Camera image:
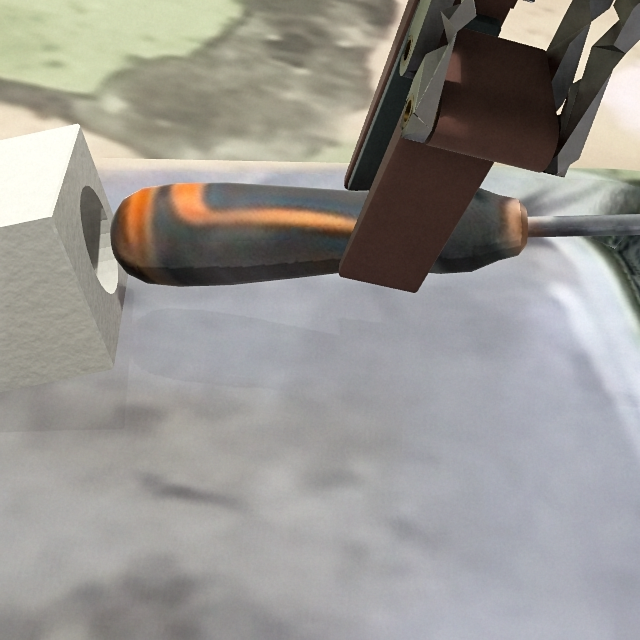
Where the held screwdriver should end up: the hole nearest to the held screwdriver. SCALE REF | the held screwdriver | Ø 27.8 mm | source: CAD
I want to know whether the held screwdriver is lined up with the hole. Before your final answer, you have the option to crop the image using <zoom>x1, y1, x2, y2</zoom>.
<zoom>10, 20, 390, 400</zoom>
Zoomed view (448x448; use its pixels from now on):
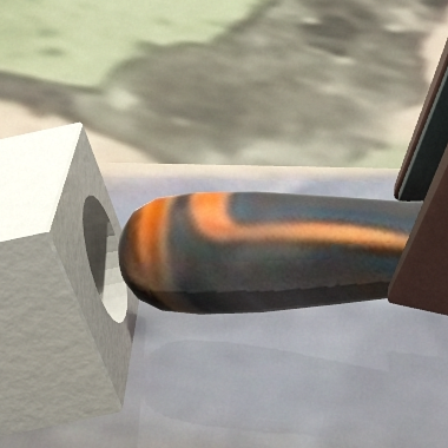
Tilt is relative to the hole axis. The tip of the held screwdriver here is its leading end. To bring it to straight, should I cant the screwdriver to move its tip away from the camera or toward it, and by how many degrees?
Tip toward the camera, 5.5°
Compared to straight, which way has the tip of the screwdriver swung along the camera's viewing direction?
Away from the camera
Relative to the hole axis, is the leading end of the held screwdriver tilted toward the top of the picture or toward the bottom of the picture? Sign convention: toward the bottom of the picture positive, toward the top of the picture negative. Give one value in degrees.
-9.9
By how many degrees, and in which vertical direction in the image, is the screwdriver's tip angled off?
9.9° up
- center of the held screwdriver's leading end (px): (124, 255)
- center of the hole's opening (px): (106, 259)
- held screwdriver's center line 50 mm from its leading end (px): (338, 249)
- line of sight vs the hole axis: 75.6 deg
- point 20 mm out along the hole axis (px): (190, 241)
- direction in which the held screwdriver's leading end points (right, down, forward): [-0.99, 0.02, 0.10]
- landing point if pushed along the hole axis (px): (105, 259)
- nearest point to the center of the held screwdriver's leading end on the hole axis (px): (124, 255)
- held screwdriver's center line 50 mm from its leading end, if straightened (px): (335, 211)
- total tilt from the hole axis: 11.4 deg
